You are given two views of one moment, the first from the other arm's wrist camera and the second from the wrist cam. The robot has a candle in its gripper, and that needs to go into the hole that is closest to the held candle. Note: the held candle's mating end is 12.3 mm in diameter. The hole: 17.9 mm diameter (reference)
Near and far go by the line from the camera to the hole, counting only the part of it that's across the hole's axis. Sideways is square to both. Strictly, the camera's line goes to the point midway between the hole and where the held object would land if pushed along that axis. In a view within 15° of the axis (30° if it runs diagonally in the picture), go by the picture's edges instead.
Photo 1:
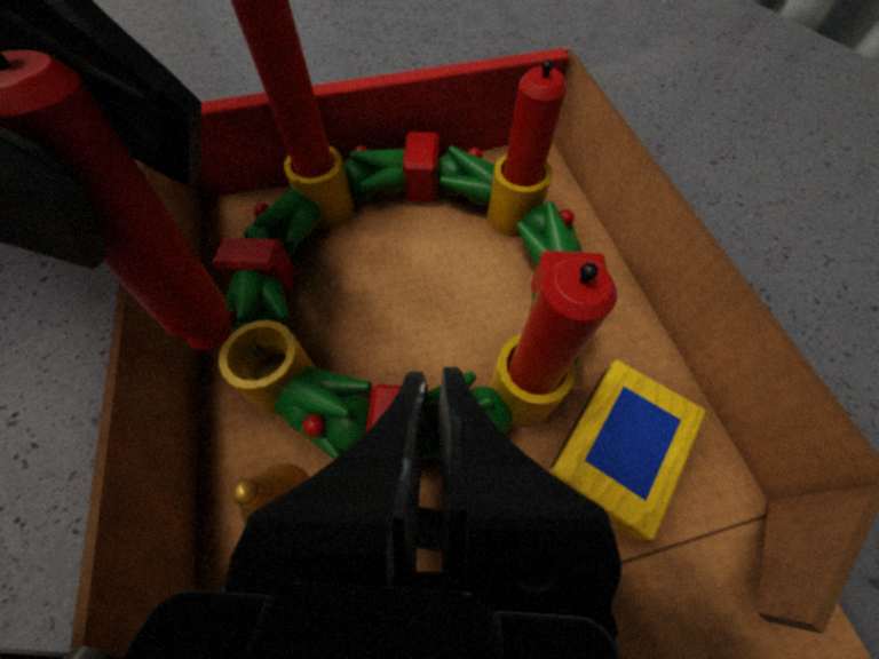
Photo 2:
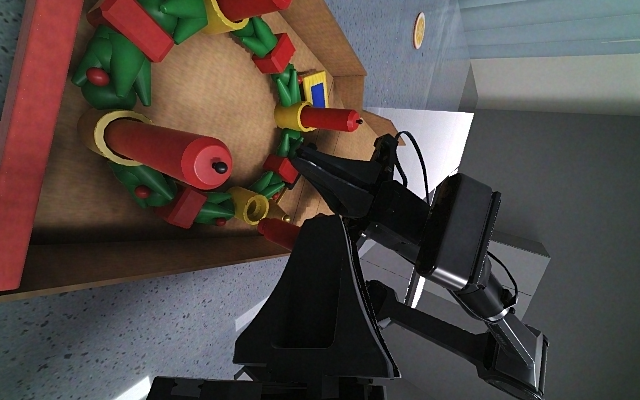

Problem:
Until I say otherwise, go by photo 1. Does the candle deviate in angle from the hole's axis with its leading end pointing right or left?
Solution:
left

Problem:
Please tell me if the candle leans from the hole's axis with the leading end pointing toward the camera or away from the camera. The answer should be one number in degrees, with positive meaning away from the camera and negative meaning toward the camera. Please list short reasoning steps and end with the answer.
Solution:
If it were straight, the candle would be seen about 39° from end-on
It's seen about 42° from end-on
Its back end leans 42 - 39 = 3° away from the camera, so its leading end points toward the camera
So: -3
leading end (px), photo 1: (211, 334)
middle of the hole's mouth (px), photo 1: (257, 352)
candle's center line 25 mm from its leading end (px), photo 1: (166, 275)
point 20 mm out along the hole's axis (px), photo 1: (228, 321)
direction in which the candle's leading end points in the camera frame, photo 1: [-0.03, 0.56, 0.83]
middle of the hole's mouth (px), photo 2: (257, 210)
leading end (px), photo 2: (263, 225)
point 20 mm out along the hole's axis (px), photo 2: (275, 218)
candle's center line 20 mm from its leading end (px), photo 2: (282, 233)
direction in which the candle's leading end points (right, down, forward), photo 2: [-0.77, -0.20, 0.60]
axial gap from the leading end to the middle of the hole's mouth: 12.6 mm
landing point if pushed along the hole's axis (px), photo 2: (252, 219)
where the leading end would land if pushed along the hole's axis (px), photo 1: (231, 352)
